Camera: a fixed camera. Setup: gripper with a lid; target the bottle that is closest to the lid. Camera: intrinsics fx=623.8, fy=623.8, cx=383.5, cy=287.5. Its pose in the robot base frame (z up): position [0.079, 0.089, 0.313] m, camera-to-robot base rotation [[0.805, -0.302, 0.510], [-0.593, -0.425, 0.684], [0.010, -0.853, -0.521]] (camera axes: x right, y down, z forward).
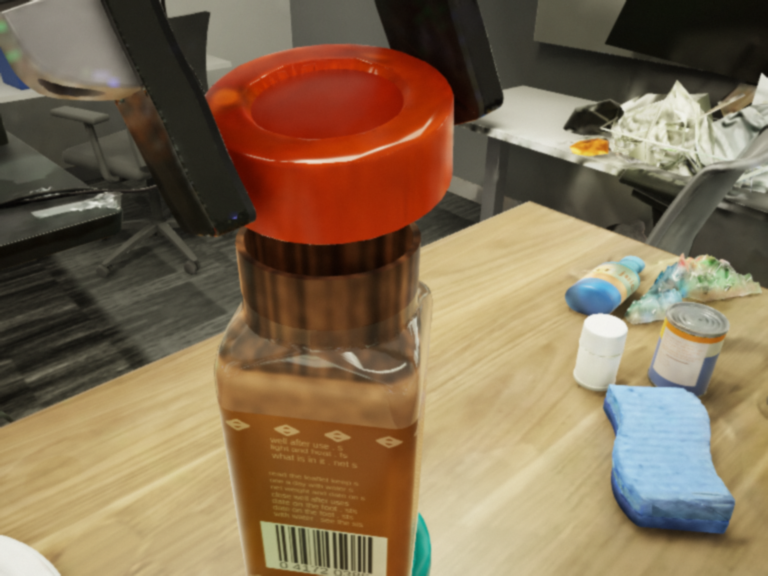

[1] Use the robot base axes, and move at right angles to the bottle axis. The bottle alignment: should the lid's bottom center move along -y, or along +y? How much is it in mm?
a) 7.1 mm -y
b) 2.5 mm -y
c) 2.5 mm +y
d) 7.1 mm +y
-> c
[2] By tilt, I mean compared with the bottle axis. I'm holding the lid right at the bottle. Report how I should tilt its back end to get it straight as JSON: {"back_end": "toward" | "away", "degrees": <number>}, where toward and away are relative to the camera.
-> {"back_end": "away", "degrees": 13}
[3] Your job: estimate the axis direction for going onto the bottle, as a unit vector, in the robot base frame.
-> [0.00, 0.00, -1.00]
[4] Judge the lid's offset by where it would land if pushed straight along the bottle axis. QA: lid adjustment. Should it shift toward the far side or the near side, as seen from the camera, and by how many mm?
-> Far side, 2.0 mm
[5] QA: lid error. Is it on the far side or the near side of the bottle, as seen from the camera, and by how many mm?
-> Near side, 2.0 mm
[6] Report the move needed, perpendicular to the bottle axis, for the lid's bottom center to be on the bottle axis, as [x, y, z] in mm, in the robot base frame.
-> [-0.2, 2.5, 0.0]
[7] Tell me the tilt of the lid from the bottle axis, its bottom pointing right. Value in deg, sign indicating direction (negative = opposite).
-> 4
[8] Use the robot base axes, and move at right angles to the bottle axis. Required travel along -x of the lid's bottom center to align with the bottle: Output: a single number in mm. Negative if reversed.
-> 0.2
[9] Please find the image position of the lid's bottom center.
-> [333, 169]
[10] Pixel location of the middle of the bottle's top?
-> [328, 234]
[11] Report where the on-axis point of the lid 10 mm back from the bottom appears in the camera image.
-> [328, 122]
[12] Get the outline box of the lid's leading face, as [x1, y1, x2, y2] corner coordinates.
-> [214, 111, 452, 245]
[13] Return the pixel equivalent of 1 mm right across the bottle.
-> 4.9
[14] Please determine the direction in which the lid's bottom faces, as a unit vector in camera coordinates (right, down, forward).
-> [0.03, 0.71, 0.70]
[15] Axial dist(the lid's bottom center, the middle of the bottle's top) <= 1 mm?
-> No
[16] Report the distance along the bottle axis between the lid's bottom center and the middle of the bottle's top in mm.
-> 14.6 mm
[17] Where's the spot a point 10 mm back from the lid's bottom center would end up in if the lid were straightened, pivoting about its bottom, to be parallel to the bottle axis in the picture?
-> [331, 116]
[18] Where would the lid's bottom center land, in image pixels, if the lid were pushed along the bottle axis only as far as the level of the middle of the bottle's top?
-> [335, 238]
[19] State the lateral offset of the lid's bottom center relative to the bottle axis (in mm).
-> 2.5
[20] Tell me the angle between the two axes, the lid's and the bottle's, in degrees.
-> 13
